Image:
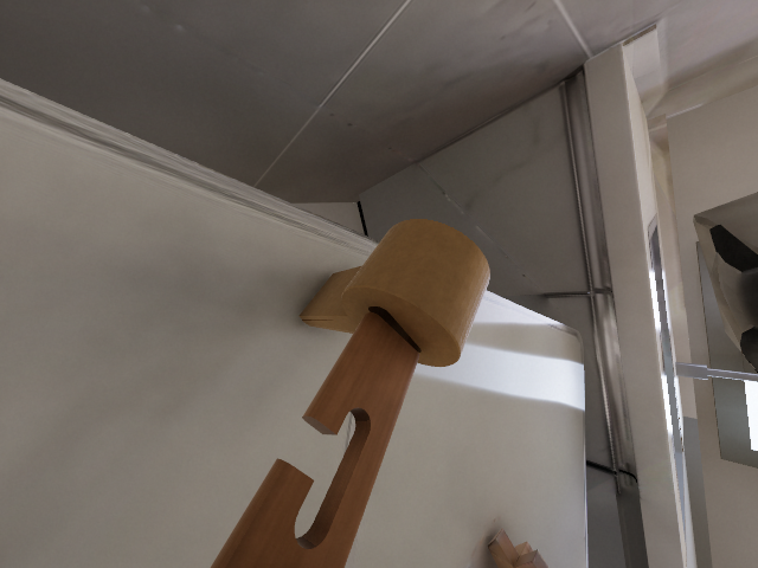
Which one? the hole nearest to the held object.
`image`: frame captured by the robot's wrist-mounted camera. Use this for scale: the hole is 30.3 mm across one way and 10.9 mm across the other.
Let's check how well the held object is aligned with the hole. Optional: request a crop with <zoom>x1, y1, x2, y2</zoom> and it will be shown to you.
<zoom>90, 168, 490, 568</zoom>
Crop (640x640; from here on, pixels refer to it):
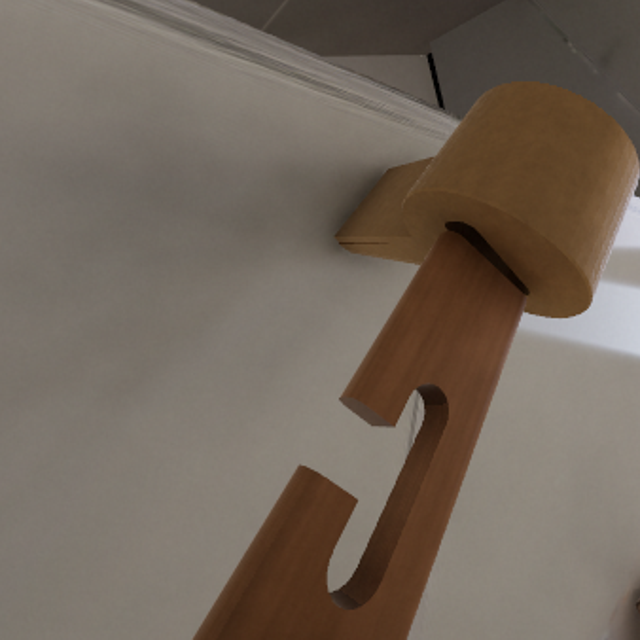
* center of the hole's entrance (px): (488, 260)
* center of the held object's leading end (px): (482, 270)
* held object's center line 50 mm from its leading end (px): (373, 500)
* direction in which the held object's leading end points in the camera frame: [0.39, -0.62, 0.68]
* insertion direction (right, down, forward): [0.48, -0.73, 0.49]
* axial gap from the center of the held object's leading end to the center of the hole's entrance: 3.8 mm
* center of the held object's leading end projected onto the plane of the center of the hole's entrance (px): (489, 257)

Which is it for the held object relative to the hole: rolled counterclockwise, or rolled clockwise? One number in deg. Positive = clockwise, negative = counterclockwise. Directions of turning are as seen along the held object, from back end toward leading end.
-14

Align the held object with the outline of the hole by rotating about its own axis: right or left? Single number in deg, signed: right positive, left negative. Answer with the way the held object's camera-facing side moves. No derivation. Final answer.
+14

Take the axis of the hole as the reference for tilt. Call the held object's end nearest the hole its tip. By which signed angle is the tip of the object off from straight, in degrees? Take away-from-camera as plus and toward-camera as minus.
+13°

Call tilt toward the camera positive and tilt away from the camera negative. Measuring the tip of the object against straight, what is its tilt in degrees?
-13°

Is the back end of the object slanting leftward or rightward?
It slants rightward.

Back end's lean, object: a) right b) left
a
